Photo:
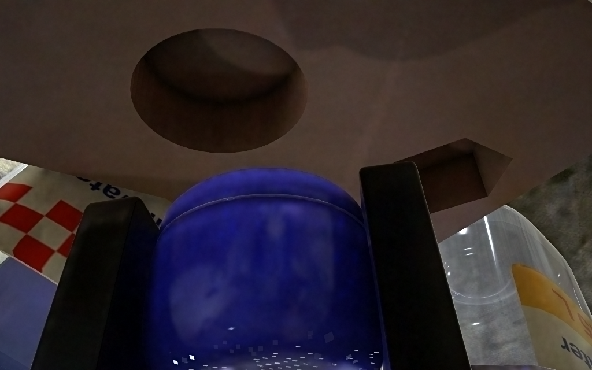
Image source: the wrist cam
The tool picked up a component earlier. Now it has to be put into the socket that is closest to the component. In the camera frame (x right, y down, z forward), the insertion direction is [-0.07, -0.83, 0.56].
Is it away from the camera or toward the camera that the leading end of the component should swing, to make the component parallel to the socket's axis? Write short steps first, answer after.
If it were straight, the component would be seen about 60° from end-on
It's seen about 58° from end-on
Its back end leans 60 - 58 = 2° toward the camera, so its leading end points away from the camera
Answer: Toward

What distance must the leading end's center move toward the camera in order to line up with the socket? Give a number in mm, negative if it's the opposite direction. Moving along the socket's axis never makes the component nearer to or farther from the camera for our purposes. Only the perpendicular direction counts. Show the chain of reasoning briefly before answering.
Leading end at (264, 224), socket at (221, 99)
Gap along the axis ≈ 29.1 mm
Pushed straight in, it lands at (258, 82)
Its miss has a component of 17.3 px toward the camera
Scale that way ≈ 3.94 px/mm
Offset = 17.3 / 3.94 = 4.4 mm
Answer: -4.4

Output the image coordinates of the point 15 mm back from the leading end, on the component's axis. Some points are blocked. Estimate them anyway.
(266, 323)

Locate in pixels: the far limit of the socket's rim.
(225, 153)

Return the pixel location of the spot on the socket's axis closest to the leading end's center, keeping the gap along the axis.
(220, 239)
